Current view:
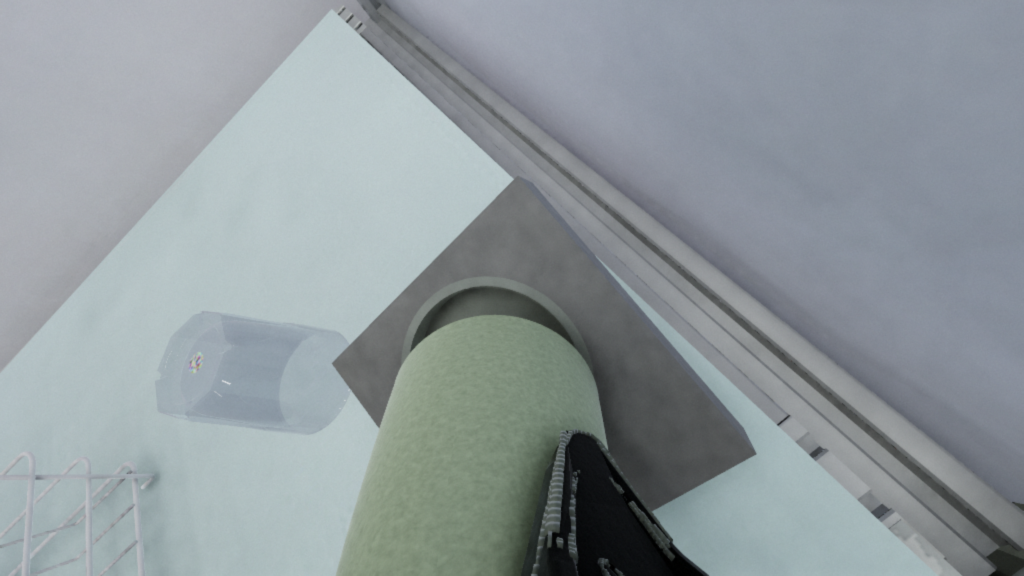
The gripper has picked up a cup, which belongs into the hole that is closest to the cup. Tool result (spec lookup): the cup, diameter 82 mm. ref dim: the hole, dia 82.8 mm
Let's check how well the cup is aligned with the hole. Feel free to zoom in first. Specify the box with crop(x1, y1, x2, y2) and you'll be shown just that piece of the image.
crop(210, 66, 720, 576)
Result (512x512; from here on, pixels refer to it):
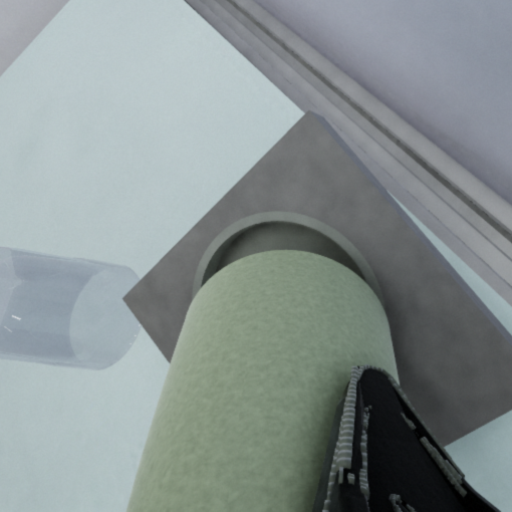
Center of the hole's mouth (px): [281, 314]
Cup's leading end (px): [286, 346]
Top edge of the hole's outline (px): [280, 221]
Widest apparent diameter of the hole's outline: 191 px
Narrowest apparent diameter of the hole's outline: 167 px
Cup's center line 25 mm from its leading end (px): [283, 389]
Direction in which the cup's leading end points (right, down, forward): [0.00, -0.28, 0.96]
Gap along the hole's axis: 16.3 mm
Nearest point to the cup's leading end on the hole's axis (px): [266, 328]
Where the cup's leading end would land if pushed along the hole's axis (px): [300, 331]
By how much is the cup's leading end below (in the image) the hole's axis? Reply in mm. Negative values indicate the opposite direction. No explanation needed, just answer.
6.4
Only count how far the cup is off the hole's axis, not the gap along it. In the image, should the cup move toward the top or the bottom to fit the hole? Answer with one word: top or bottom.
top
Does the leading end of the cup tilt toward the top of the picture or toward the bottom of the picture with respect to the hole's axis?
Up
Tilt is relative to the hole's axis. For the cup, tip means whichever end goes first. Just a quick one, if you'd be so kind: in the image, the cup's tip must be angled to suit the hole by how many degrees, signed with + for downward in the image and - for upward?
+9°
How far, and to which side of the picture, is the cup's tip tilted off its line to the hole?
18° to the left
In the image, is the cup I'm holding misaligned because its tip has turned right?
No
